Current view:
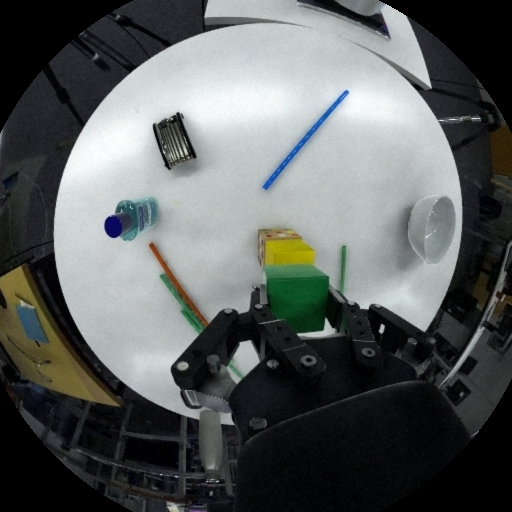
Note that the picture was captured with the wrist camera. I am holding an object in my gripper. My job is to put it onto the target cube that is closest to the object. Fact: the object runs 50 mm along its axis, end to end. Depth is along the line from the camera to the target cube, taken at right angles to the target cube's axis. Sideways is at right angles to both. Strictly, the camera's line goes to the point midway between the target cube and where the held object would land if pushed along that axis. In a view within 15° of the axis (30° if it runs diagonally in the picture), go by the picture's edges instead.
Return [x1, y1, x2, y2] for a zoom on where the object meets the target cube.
[210, 220, 330, 340]
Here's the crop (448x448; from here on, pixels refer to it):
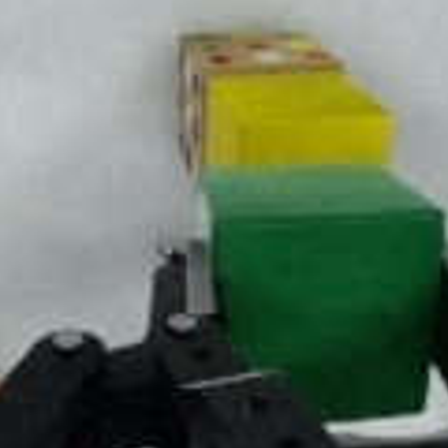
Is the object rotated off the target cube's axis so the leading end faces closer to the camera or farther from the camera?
Farther
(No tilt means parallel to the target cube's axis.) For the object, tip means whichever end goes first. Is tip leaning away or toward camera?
away
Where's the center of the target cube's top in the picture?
x=314, y=194
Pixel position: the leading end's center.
x=288, y=251
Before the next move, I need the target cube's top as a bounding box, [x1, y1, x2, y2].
[234, 113, 394, 271]
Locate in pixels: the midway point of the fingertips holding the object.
x=312, y=275
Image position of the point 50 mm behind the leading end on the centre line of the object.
x=330, y=327
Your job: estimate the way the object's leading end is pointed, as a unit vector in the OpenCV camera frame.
[-0.02, -0.16, 0.99]
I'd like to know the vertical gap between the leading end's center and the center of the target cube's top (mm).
28.6 mm
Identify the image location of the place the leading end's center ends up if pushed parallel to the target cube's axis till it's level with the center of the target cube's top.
x=262, y=206
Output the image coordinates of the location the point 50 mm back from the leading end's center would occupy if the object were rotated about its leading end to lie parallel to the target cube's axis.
x=353, y=363
